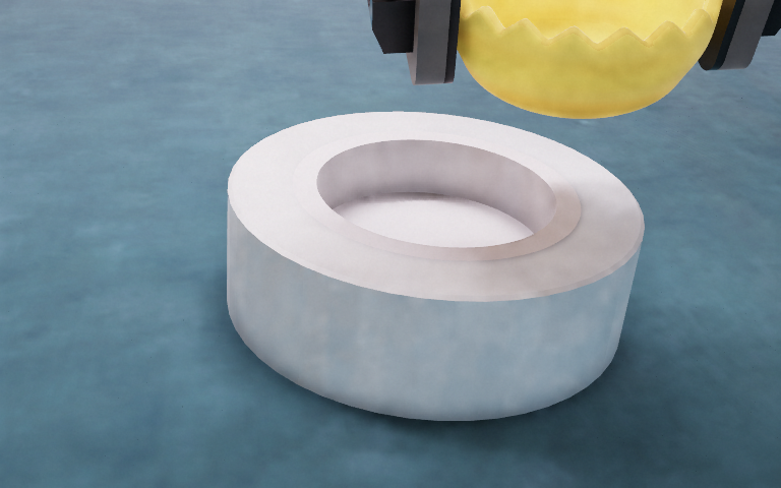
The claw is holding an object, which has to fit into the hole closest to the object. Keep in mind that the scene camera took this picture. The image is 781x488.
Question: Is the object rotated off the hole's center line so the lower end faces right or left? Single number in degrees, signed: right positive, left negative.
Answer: 4

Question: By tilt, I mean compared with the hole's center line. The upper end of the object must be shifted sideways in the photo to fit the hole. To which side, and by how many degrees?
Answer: Right, 4°

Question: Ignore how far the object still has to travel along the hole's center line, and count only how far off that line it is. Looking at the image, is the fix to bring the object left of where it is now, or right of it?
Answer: The fix is to bring it left.

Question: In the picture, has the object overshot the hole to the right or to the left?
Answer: It has overshot to the right.

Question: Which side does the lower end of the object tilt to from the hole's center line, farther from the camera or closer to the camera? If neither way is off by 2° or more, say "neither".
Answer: Farther
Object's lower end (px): [568, 84]
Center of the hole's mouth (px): [436, 188]
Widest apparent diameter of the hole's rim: 241 px
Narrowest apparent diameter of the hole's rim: 105 px
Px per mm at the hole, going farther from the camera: 2.2
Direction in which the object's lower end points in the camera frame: [0.00, 0.81, 0.58]

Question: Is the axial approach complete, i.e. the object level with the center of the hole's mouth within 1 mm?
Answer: No
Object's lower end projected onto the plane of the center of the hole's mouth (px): [547, 199]
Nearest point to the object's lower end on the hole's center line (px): [450, 72]
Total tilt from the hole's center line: 8°
